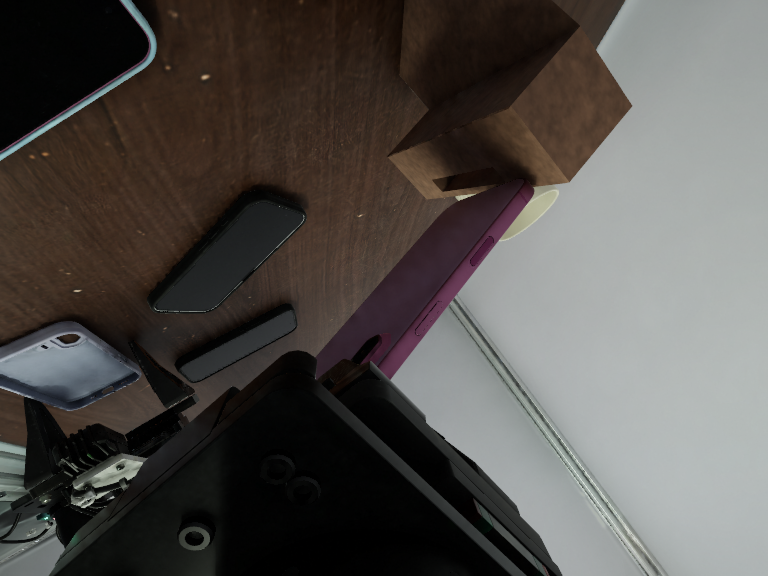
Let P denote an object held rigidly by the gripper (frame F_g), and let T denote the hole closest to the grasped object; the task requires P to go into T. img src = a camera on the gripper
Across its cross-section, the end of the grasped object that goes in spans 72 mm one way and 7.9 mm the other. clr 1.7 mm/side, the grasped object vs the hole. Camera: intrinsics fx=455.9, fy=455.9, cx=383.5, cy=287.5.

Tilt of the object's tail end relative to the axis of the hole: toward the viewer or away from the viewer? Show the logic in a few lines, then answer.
If it were straight, the object would be seen about 66° from end-on
It's seen about 52° from end-on
Its tail end leans 66 - 52 = 14° toward the viewer, so its leading end points away from the viewer
Answer: Toward

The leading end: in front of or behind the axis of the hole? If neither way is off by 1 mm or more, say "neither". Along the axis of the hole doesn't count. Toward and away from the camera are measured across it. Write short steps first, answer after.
Leading end at (490, 194), hole at (464, 181)
Gap along the axis ≈ 6.1 mm
Pushed straight in, it lands at (497, 186)
Its miss has a component of 17.1 px toward the viewer
Scale that way ≈ 0.74 px/mm
Offset = 17.1 / 0.74 = 23.1 mm
Answer: In front

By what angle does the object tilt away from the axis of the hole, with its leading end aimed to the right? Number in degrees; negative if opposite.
0

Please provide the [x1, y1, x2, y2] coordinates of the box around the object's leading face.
[455, 174, 533, 211]

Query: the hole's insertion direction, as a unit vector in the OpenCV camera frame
[0.65, -0.75, 0.12]

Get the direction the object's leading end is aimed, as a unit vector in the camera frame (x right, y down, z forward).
[0.61, -0.71, 0.36]

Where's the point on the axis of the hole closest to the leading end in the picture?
(457, 188)

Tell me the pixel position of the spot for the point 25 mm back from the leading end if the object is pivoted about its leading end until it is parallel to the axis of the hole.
(462, 228)
